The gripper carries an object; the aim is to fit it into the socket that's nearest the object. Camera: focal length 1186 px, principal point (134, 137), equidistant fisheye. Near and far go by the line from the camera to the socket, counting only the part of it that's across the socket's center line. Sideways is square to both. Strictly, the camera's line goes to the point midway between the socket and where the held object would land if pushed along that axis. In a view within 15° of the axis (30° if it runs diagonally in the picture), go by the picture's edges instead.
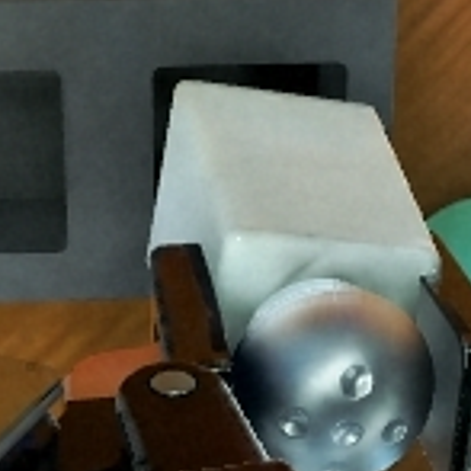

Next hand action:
Turn the object 10° counterclockwise, as seen from its rear end. Then slide it straight in.
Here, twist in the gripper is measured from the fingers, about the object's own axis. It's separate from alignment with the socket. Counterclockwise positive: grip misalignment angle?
-10°
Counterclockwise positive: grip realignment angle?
+10°
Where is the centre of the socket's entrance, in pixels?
(250, 157)
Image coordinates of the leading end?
(259, 186)
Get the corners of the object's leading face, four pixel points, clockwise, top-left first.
(176, 76), (376, 104), (335, 287), (144, 265)
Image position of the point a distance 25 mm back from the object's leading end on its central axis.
(280, 244)
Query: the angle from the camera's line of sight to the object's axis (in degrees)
23
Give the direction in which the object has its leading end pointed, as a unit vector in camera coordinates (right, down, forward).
[-0.03, -0.32, 0.95]
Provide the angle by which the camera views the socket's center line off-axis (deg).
21
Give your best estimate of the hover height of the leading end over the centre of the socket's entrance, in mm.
15.5
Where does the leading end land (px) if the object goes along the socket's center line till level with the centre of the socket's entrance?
(248, 157)
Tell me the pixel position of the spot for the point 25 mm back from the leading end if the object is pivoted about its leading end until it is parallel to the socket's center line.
(280, 244)
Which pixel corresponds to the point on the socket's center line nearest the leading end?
(260, 187)
